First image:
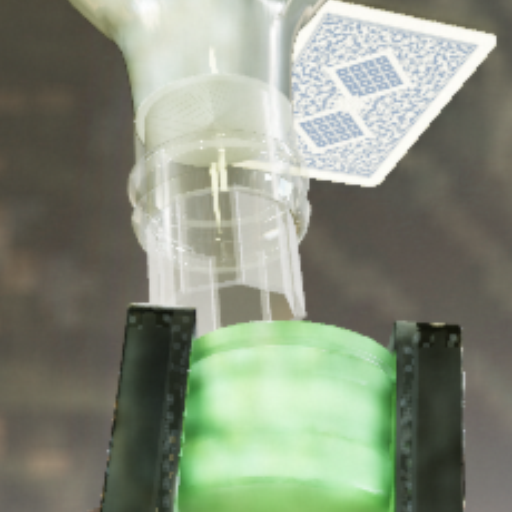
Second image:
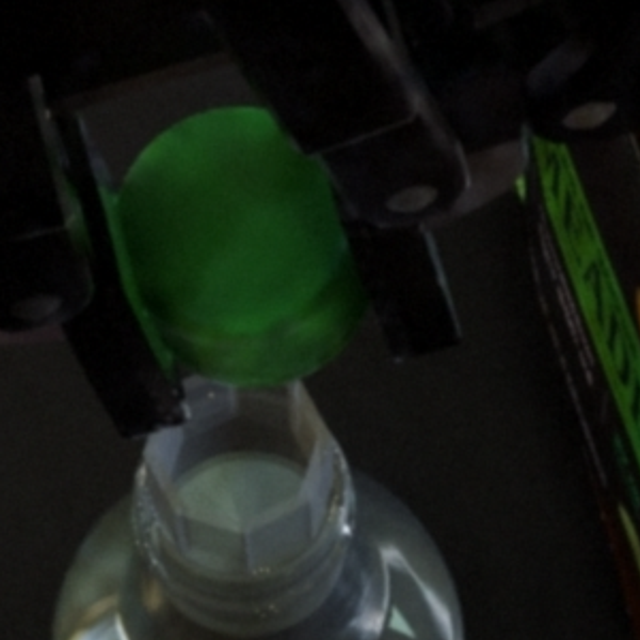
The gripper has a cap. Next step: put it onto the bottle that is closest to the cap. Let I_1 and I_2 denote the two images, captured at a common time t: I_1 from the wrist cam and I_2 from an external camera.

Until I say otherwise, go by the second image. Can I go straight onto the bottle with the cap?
Not yet. Swing the cap's tail end 7.5 degrees right, pivoting on its leading end. Move the cap 0.4 cm left and 1.3 cm towards the camera. Then push it straight on.
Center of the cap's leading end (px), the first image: (289, 367)
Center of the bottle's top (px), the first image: (229, 316)
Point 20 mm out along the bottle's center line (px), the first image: (240, 463)
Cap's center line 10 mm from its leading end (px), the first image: (285, 450)
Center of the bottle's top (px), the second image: (237, 445)
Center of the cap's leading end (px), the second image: (258, 277)
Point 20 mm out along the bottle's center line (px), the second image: (230, 375)
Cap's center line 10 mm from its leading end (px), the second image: (243, 243)
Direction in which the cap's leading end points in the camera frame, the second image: [0.16, 0.35, 0.92]
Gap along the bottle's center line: 1.3 cm
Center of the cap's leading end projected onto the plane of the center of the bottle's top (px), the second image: (262, 326)
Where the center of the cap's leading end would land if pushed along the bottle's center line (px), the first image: (278, 266)
